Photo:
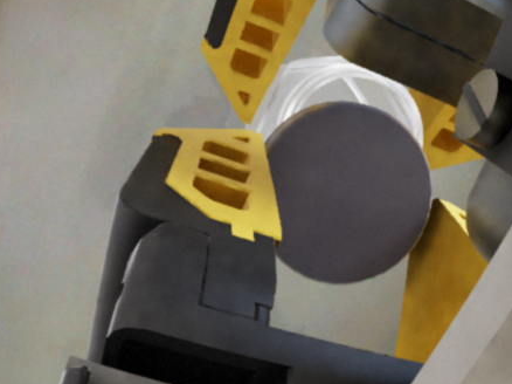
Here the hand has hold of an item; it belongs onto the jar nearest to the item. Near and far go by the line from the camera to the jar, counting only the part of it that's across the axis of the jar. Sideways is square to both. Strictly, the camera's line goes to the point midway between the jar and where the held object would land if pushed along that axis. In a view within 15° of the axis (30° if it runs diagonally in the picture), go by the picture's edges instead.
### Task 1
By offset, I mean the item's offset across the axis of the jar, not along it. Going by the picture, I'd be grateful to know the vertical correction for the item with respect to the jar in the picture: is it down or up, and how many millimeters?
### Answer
Up, 15.1 mm

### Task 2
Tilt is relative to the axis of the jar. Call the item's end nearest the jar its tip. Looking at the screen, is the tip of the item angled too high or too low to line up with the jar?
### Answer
Too low

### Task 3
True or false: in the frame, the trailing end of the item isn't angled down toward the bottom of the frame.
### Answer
True

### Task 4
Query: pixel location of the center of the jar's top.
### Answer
(354, 139)

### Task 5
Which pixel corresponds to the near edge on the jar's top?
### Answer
(291, 101)

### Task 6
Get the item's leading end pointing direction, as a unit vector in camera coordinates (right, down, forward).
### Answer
[-0.23, -0.17, 0.96]

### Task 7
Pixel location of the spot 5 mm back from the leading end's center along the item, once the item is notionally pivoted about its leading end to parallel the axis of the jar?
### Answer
(343, 195)
